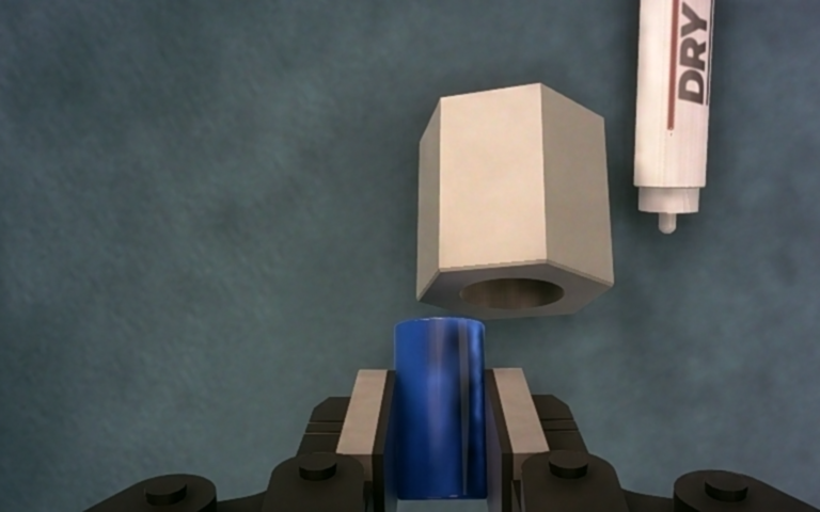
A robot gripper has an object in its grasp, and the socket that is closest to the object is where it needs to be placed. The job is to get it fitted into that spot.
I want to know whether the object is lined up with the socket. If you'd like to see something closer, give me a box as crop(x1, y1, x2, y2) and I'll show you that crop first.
crop(240, 92, 660, 512)
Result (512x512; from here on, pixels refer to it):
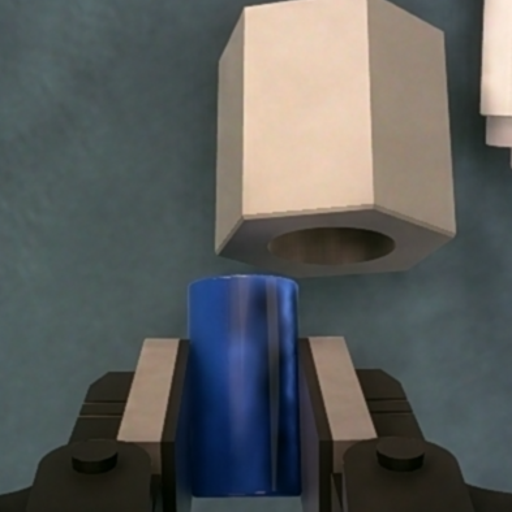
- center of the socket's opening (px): (331, 246)
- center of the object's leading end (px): (242, 285)
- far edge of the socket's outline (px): (329, 264)
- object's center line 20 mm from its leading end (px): (245, 423)
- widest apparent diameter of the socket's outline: 128 px
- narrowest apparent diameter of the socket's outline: 38 px
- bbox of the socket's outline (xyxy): [267, 226, 396, 264]
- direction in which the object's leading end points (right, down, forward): [-0.01, -0.96, 0.27]

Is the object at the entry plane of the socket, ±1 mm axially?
no
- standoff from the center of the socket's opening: 6 mm
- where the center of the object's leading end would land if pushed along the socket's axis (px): (243, 246)

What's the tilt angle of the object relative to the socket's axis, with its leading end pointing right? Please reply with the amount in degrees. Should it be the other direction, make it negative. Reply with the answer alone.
-1

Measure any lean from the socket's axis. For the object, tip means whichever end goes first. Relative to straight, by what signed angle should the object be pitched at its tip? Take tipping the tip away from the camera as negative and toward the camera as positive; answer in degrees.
-4°
